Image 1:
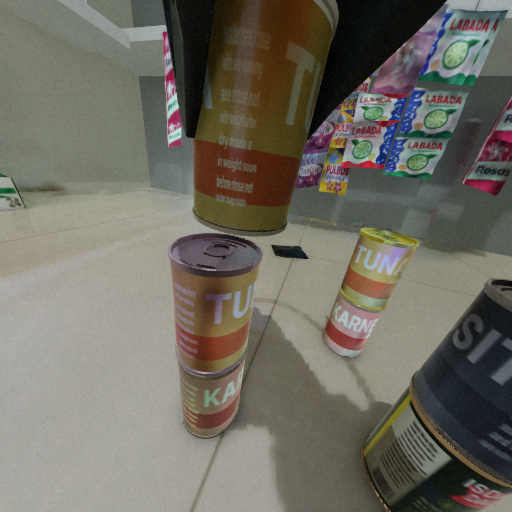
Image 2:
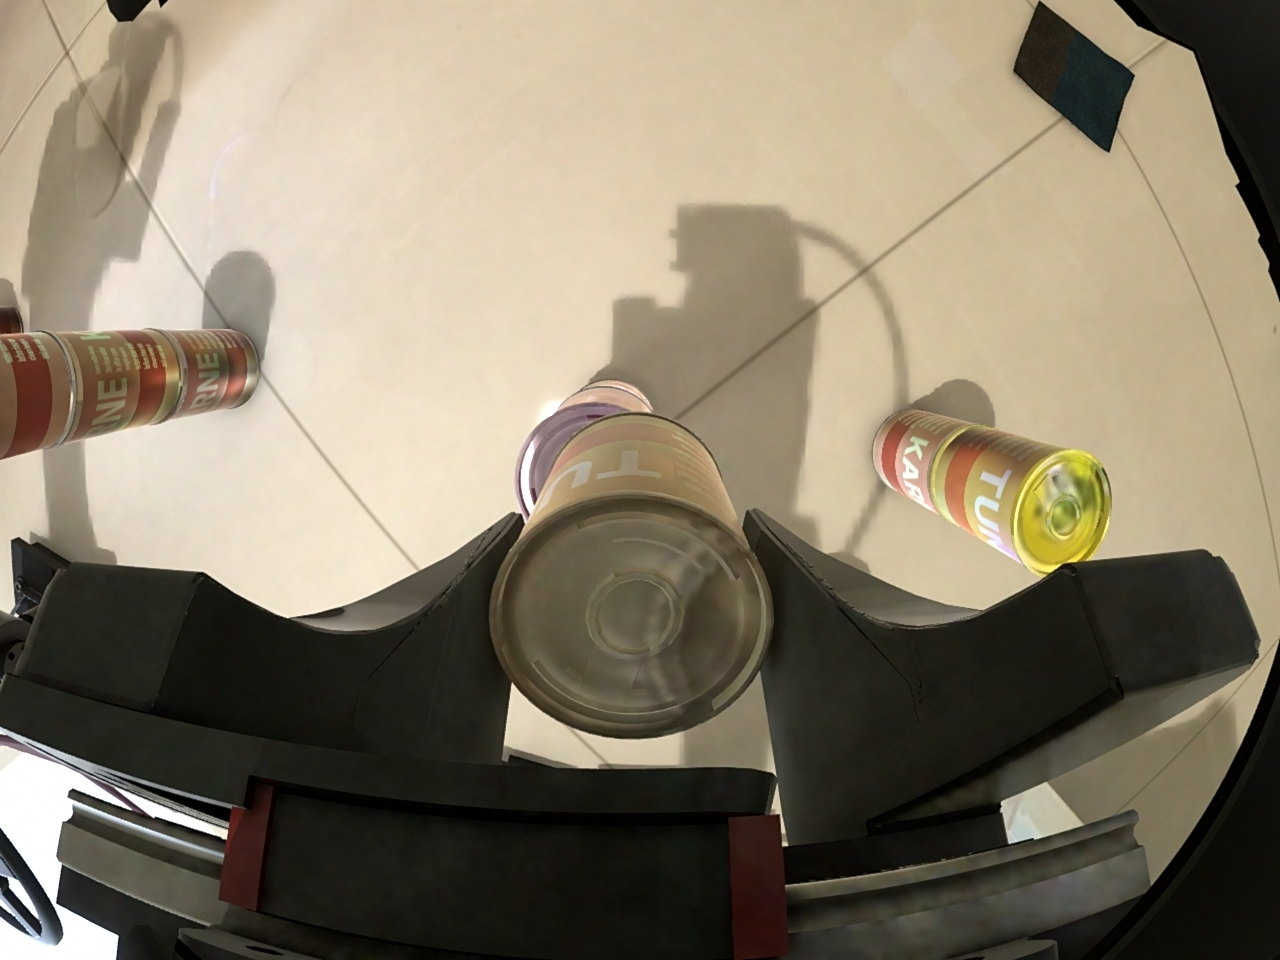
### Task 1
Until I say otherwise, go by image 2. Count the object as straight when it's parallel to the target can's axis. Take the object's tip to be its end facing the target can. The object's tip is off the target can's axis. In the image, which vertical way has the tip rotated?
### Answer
Up

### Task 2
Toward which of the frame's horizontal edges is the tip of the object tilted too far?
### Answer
Toward the top edge

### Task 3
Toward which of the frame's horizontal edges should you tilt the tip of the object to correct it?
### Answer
Toward the bottom edge

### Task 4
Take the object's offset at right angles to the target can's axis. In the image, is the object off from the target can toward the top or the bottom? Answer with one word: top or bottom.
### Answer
bottom

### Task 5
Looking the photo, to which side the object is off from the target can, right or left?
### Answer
Right
